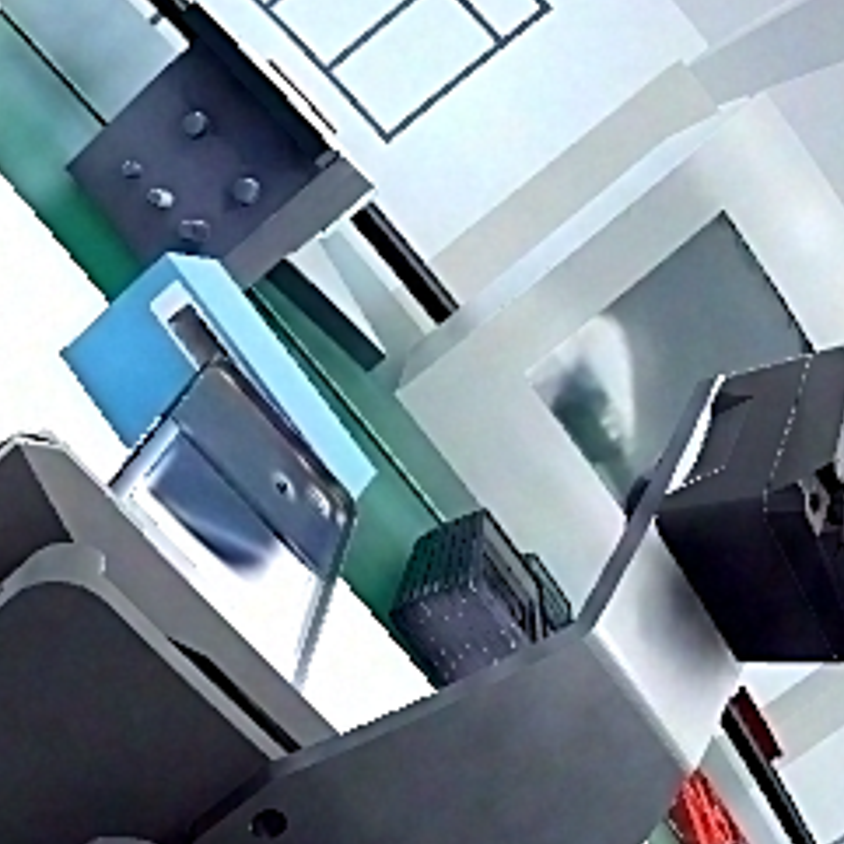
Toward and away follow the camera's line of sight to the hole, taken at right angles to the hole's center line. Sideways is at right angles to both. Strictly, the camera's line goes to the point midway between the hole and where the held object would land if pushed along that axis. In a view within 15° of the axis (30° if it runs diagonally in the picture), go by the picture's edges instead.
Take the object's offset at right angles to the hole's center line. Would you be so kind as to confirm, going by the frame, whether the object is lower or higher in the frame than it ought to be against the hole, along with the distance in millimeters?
Lower, 18.5 mm
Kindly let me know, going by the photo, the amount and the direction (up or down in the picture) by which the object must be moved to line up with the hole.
Up, 18.5 mm
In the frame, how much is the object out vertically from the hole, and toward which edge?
18.5 mm, toward the bottom edge
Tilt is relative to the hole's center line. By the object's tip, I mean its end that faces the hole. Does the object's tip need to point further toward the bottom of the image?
Yes
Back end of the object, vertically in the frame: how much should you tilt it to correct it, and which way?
16°, up
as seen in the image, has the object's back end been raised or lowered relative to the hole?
it's been lowered.
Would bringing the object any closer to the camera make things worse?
Yes
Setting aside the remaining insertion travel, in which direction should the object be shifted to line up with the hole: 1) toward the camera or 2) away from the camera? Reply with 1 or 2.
2
